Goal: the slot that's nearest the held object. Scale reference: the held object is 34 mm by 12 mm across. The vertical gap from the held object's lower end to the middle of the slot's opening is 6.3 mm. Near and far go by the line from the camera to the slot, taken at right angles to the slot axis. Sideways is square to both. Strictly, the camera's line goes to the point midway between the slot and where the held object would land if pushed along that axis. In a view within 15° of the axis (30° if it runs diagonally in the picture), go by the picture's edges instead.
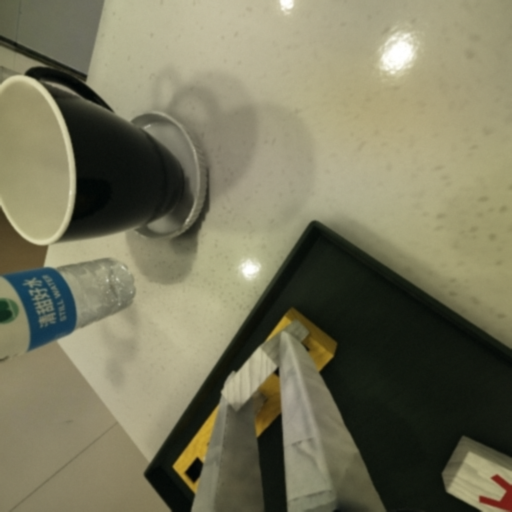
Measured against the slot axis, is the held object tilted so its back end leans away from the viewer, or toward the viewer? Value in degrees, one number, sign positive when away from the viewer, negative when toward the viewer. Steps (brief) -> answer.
Leading end at (287, 342)
50 mm back along its center line: (252, 375)
If it were straight, that would be at (254, 392)
The difference has a component of 11.3 px toward the viewer
At about 1.57 px/mm, that's 11.3 / 1.57 = 7.2 mm
Its back end leans asin(7.2 / 50) = 8° that way, so its leading end points away from the viewer
=> -8
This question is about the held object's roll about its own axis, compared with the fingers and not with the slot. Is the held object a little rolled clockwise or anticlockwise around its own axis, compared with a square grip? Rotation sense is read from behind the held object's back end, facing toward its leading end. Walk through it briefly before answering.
Across its leading end, its midline runs from (280, 335) to (294, 349)
Square in the fingers, that would run from (282, 334) to (292, 350)
So it's rolled about 12° anticlockwise
=> anticlockwise
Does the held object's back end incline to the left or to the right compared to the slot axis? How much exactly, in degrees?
left, 5°
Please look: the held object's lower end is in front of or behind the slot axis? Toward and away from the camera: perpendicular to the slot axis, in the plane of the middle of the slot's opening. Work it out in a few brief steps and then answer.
Leading end at (287, 342), slot at (287, 359)
Gap along the axis ≈ 6.3 mm
Pushed straight in, it lands at (290, 338)
Its miss has a component of 19.1 px toward the viewer
Scale that way ≈ 1.2 px/mm
Offset = 19.1 / 1.2 = 15.9 mm
=> in front
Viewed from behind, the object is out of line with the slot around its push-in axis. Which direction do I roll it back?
Counterclockwise
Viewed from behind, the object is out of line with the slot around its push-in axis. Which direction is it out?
Clockwise
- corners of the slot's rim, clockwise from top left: (293, 335), (310, 350), (282, 382), (267, 368)
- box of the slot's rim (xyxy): [267, 335, 310, 382]
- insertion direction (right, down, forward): [0.43, -0.17, 0.88]
